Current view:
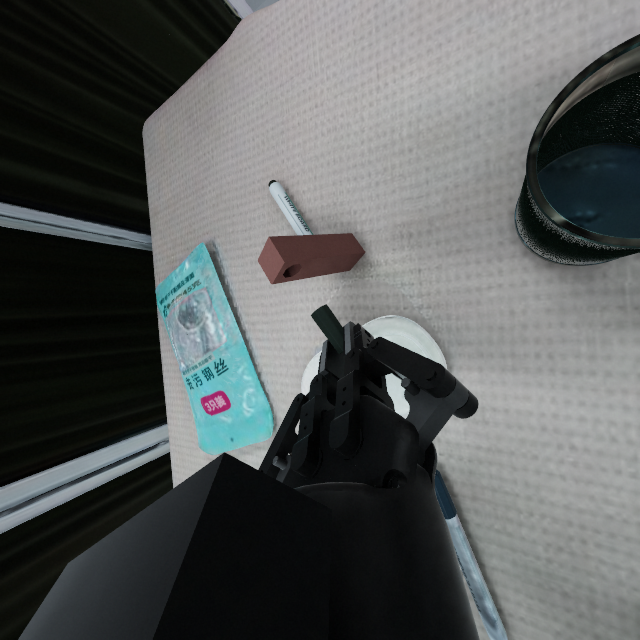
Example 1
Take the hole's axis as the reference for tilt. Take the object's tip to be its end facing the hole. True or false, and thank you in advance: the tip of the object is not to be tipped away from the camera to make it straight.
False
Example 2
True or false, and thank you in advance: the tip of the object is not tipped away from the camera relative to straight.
True
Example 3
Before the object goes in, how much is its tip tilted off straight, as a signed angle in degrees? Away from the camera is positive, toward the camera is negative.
-5°
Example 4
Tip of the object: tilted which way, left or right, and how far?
4° to the left
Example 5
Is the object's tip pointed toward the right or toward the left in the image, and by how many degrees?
Toward the left, 4°
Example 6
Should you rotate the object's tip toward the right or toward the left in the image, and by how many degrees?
Toward the right, 4°
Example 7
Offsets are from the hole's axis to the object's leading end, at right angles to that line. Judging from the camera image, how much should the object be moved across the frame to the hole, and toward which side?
1 mm toward the left
